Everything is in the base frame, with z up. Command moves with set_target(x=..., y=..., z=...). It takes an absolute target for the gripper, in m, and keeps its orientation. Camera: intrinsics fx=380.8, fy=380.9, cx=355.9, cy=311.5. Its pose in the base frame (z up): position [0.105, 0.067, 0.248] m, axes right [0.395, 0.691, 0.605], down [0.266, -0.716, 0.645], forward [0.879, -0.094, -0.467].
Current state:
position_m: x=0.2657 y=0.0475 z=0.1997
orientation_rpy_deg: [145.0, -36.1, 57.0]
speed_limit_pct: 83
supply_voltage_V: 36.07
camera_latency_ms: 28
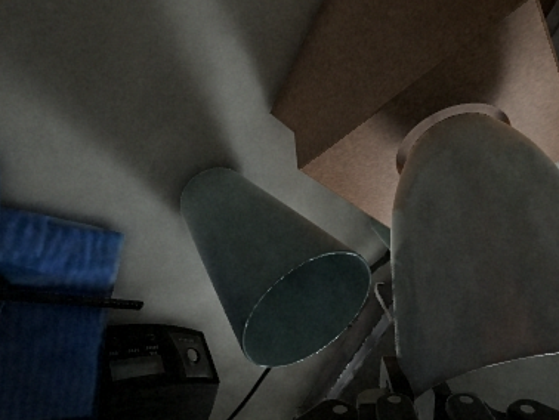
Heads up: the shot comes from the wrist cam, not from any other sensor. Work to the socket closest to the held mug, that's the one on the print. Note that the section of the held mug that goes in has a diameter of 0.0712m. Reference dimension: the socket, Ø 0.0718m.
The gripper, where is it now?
x=0.2657 y=0.0475 z=0.1997
